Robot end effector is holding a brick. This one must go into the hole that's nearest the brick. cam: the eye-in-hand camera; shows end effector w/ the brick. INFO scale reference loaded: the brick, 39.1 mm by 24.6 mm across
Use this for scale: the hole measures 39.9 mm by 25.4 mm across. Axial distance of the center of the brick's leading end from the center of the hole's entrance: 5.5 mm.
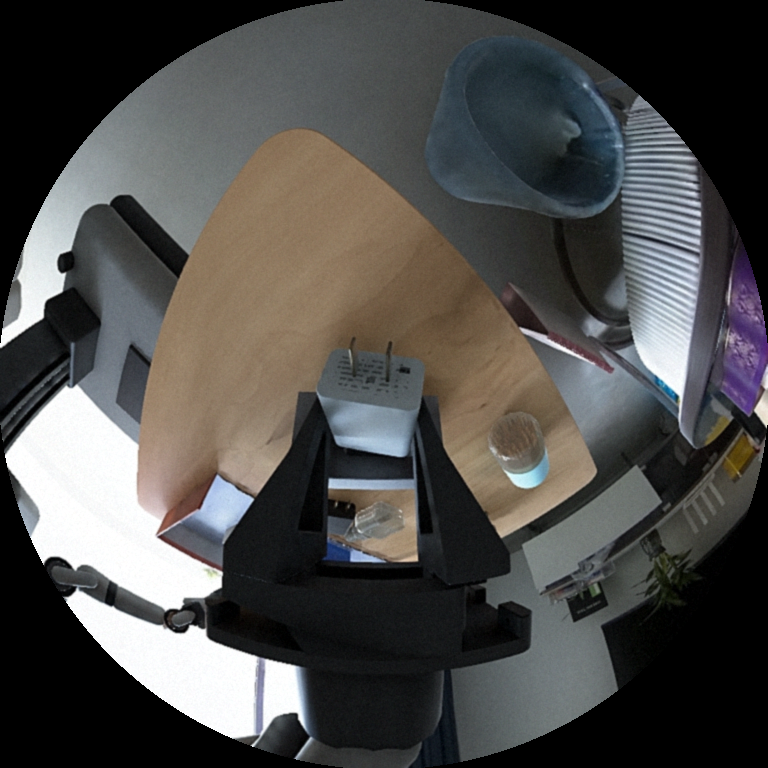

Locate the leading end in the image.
(375,431)
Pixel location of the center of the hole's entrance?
(380,434)
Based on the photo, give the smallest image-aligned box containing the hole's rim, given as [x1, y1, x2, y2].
[343, 412, 417, 456]
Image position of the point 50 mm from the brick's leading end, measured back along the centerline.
(371,372)
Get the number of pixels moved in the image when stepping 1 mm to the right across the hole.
1.8
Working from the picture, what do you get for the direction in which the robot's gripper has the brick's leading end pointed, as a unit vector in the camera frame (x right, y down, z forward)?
[0.00, 0.58, 0.81]
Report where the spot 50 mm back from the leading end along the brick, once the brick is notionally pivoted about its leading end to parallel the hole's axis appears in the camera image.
(383,383)
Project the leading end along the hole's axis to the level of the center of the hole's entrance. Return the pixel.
(374,434)
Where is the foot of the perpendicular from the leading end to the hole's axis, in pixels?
(381,430)
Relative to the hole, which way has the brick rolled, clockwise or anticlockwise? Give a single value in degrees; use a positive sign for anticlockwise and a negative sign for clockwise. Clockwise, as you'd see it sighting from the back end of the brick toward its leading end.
-11
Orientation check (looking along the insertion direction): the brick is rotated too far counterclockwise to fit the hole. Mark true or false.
False
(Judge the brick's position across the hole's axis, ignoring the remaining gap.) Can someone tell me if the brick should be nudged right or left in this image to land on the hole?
It should be nudged right.
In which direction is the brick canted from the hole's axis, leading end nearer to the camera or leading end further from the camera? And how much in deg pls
nearer, 4°
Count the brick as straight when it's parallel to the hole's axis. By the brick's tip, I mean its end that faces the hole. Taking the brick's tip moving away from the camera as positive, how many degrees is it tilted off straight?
-4°
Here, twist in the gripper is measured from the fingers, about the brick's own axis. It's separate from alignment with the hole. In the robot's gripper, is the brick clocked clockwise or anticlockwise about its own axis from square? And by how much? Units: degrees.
clockwise, 11°
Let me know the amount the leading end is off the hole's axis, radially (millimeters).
3.4 mm
